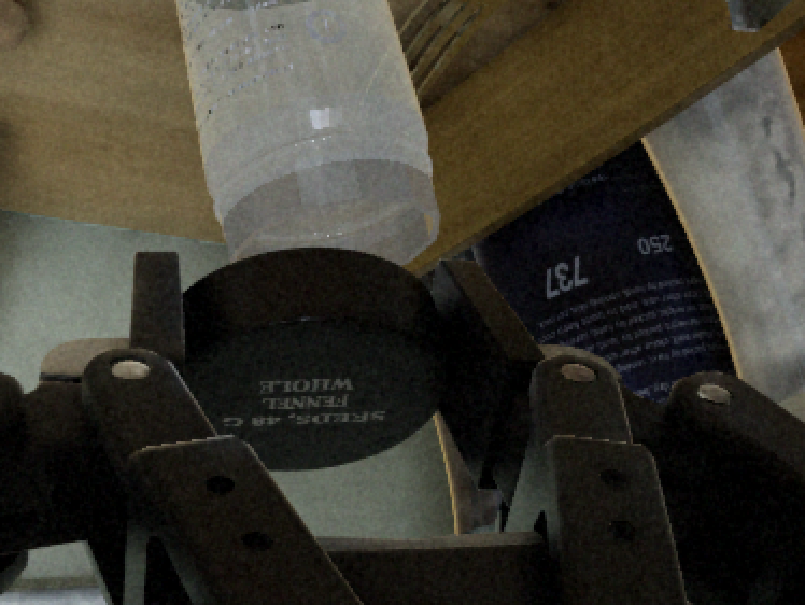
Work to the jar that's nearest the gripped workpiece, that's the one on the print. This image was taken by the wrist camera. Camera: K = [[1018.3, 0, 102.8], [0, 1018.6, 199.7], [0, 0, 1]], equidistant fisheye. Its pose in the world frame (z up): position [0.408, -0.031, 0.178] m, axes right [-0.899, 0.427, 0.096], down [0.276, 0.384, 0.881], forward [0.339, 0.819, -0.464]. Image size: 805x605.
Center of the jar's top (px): (336, 248)
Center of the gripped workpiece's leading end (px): (299, 337)
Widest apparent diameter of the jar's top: 213 px
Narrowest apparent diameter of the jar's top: 84 px
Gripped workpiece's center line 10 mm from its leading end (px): (303, 387)
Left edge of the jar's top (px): (231, 270)
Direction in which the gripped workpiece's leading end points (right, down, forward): [0.05, -0.73, 0.68]
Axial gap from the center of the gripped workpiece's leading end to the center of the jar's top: 21 mm
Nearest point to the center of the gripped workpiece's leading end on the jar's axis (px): (357, 352)
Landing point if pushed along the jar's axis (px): (278, 226)
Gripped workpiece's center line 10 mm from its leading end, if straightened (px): (309, 393)

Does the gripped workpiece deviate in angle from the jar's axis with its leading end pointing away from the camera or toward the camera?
Away

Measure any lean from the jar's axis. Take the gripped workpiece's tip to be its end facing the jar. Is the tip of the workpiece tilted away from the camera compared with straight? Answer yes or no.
yes

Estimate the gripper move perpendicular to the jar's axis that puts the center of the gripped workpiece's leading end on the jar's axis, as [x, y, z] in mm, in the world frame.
[-6.7, 16.7, 0.0]

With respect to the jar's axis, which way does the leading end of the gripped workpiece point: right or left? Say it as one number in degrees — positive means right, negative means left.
+3.6

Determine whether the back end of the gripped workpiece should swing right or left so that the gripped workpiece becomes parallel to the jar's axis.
Right

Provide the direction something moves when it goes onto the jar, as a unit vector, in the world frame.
[0.00, 0.00, -1.00]

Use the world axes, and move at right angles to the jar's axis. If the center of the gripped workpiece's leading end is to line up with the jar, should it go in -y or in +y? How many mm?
+y, 17 mm

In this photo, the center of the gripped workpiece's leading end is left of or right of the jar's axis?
Left

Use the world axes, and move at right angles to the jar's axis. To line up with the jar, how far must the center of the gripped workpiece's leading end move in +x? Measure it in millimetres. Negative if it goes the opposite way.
-7

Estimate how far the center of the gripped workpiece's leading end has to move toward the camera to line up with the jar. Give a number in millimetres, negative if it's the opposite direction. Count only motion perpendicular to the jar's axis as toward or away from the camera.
-15

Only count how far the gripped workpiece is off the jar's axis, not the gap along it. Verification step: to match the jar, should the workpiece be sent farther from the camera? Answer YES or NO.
YES
